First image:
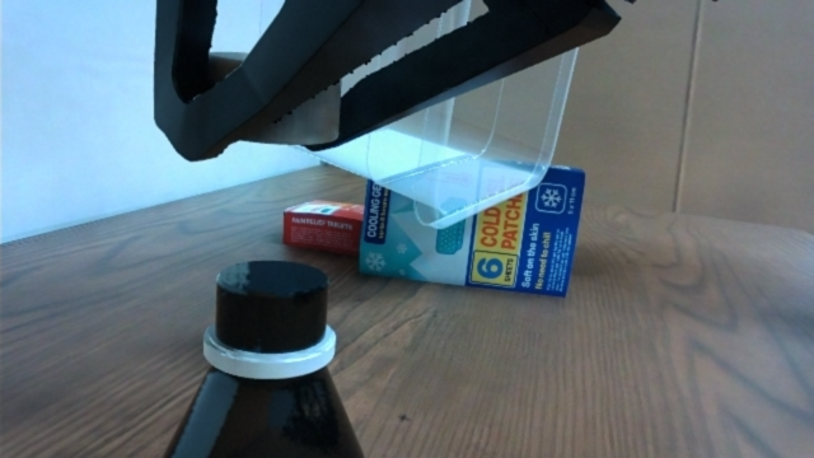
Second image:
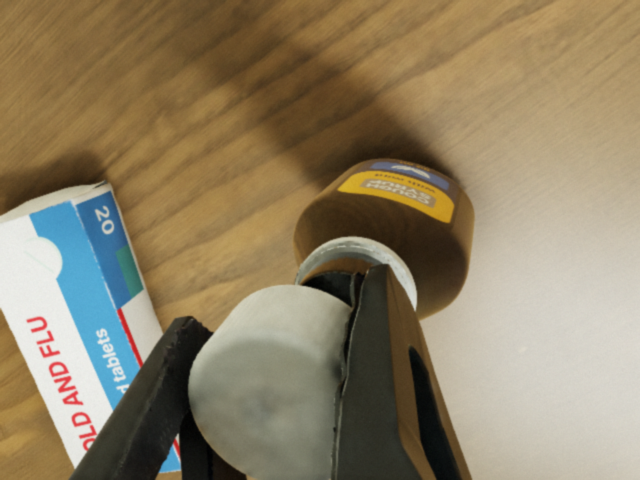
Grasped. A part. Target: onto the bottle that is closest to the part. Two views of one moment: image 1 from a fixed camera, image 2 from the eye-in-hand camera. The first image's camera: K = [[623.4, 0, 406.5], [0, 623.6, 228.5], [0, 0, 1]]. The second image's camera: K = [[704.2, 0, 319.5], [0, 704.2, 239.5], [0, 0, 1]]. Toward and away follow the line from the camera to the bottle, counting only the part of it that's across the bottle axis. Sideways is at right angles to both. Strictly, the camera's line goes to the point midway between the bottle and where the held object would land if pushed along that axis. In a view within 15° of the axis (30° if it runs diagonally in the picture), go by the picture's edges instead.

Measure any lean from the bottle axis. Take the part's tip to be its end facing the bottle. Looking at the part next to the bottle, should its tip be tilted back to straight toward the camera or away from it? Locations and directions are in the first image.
Its tip should be tilted back toward the camera.

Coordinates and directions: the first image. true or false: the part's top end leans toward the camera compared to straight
true

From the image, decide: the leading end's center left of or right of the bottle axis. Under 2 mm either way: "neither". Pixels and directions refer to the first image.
left

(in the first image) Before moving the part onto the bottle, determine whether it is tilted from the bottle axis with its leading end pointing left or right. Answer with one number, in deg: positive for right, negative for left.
0

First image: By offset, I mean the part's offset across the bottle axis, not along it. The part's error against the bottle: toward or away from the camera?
Away

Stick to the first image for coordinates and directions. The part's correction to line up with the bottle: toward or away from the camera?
Toward

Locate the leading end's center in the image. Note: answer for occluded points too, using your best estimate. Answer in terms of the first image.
(270, 130)

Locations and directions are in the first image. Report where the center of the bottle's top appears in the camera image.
(274, 275)

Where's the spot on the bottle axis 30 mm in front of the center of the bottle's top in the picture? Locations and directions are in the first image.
(281, 143)

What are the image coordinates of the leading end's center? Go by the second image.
(301, 362)

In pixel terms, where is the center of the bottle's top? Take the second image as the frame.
(339, 324)

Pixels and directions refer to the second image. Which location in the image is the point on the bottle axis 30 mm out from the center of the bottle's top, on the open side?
(303, 389)

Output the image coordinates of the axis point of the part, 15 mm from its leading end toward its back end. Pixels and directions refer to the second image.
(272, 411)

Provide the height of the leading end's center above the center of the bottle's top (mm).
32.0 mm

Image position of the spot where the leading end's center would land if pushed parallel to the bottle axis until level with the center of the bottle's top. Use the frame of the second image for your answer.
(341, 297)

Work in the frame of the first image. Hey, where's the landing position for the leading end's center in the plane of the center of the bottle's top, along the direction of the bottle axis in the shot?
(263, 267)

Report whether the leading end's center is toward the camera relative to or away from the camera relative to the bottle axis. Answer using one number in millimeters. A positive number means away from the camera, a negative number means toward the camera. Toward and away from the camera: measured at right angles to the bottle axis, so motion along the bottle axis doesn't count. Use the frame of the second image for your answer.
-5.9
